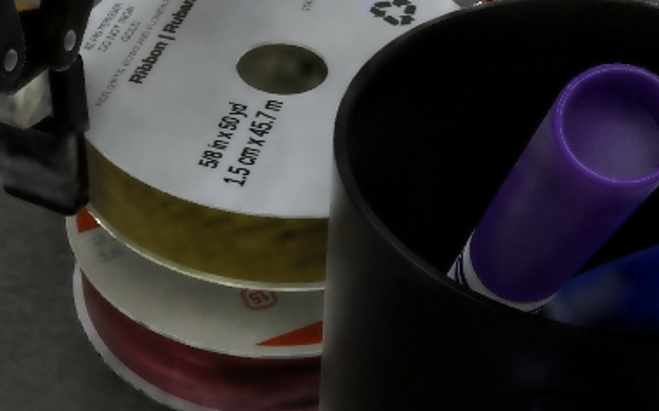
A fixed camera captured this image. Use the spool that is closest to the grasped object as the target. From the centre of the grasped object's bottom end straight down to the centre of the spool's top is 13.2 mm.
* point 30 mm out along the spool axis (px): (273, 99)
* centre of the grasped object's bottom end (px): (275, 142)
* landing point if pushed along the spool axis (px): (273, 185)
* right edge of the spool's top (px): (481, 206)
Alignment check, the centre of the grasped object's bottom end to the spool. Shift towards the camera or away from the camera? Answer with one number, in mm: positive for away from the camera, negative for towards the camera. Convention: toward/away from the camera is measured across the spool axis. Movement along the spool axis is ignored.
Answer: -6
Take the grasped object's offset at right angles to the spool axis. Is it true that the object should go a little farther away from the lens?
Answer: No
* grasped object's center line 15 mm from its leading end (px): (279, 90)
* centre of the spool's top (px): (269, 200)
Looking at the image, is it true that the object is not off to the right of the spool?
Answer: No
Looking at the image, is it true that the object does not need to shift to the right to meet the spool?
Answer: Yes
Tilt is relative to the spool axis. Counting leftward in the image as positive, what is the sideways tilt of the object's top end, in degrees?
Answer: -2.2°
